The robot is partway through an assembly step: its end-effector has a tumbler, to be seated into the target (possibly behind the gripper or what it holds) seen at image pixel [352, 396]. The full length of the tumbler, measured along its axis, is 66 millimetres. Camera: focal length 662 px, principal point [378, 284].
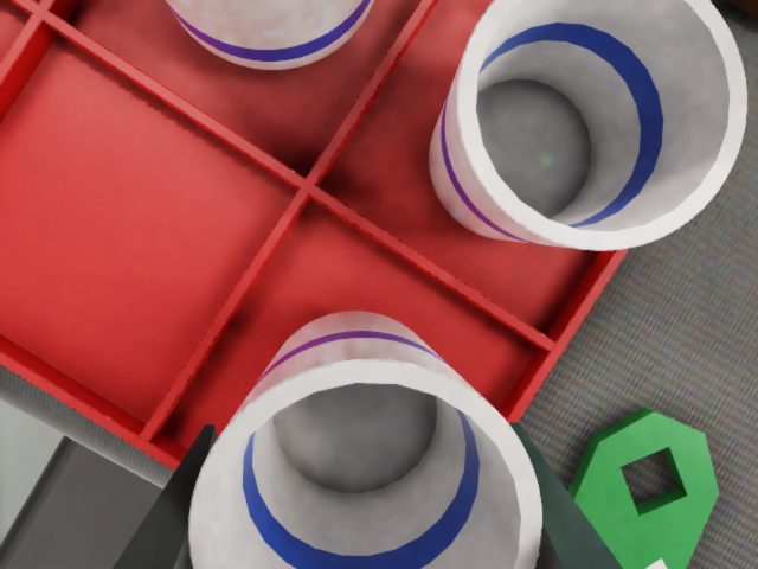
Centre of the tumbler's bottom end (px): [354, 399]
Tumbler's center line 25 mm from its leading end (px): [358, 435]
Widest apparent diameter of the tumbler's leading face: 181 px
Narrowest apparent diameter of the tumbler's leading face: 174 px
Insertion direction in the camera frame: [-0.06, -0.04, 1.00]
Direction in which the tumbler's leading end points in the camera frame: [-0.07, -0.12, 0.99]
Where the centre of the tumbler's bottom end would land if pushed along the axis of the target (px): [353, 392]
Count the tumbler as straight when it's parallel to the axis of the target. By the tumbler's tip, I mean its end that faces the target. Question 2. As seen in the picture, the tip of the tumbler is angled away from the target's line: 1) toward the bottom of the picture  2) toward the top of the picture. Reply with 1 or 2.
2
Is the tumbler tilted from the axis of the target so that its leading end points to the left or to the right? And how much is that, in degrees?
1° left
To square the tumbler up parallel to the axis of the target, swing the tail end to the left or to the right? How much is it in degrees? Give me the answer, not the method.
1° left
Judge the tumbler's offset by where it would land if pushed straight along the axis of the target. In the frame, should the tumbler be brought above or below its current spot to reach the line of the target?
Below
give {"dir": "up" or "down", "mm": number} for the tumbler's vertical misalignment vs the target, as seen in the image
{"dir": "up", "mm": 1.1}
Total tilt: 5°
